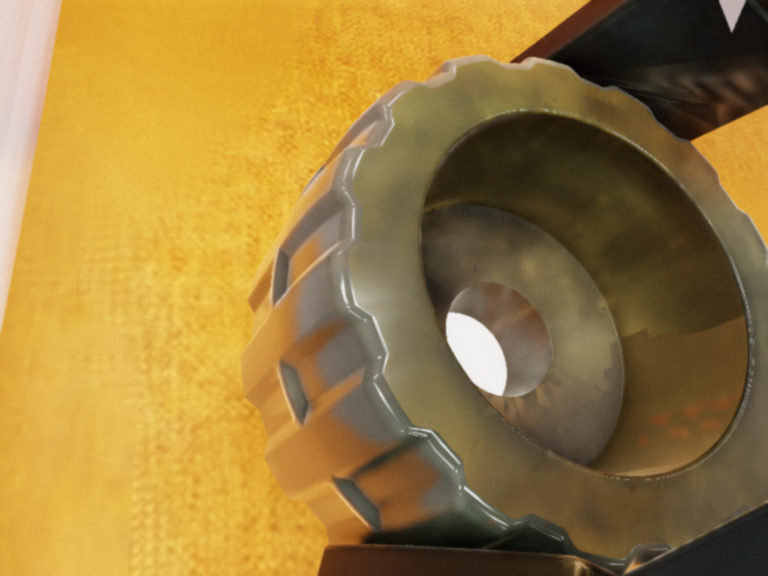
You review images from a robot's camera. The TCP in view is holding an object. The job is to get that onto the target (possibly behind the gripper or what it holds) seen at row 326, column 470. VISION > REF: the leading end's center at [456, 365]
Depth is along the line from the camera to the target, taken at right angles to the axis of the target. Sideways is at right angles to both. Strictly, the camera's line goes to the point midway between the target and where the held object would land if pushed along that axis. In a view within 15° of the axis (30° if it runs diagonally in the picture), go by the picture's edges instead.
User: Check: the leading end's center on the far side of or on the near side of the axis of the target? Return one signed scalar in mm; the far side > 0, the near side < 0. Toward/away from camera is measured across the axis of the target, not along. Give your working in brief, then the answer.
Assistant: Leading end at [456, 365], target at [470, 326]
Gap along the axis ≈ 3.3 mm
Pushed straight on, it lands at [446, 372]
Its miss has a component of 46.6 px to the near side
Scale that way ≈ 5.66 px/mm
Offset = 46.6 / 5.66 = 8.2 mm
So: -8.2

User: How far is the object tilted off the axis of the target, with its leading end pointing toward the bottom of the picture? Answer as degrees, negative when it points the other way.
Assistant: -2

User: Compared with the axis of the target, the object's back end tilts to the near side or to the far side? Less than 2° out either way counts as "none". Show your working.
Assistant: If it were straight, the object would be seen about 32° from end-on
It's seen about 33° from end-on
Its back end leans 33 - 32 = 1° to the far side, so its leading end points to the near side
So: none

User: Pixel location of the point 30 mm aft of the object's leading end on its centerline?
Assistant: [589, 282]

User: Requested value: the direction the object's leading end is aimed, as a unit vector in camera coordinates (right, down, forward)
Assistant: [-0.38, 0.38, 0.84]

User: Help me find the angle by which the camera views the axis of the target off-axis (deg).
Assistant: 35°

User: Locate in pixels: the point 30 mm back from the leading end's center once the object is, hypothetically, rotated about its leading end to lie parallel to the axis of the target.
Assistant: [581, 277]

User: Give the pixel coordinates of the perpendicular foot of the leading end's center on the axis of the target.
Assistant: [480, 318]
